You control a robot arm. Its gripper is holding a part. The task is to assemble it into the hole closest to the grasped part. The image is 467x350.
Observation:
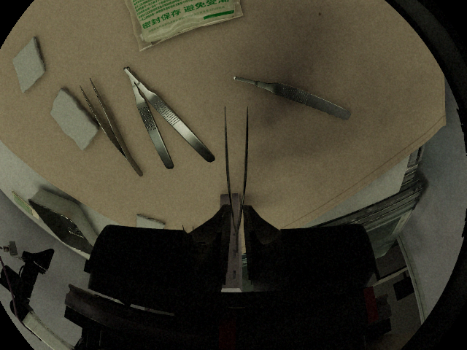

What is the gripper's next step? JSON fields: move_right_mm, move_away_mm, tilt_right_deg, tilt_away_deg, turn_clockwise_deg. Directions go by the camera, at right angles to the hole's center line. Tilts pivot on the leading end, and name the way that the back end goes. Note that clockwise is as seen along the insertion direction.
{"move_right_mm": -3.0, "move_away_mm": 2.5, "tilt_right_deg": -9, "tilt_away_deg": -8, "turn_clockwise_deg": 1}
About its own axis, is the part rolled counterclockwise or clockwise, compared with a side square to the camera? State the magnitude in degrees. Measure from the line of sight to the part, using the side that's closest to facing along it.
Unclear from this view: probably between 10° clockwise and 21° counterclockwise. A closer look or another angle would help.
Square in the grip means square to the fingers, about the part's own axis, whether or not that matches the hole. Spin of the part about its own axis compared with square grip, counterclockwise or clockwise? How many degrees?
Can't tell exactly from this view: probably between 17° clockwise and 14° counterclockwise. A closer look or another angle would help.
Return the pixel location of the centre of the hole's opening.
[234, 253]
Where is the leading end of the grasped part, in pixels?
[236, 251]
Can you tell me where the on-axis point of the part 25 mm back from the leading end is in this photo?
[236, 236]
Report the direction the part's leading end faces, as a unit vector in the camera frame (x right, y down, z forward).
[0.01, 0.83, 0.56]
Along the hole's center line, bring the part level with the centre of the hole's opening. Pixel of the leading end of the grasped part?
[237, 255]
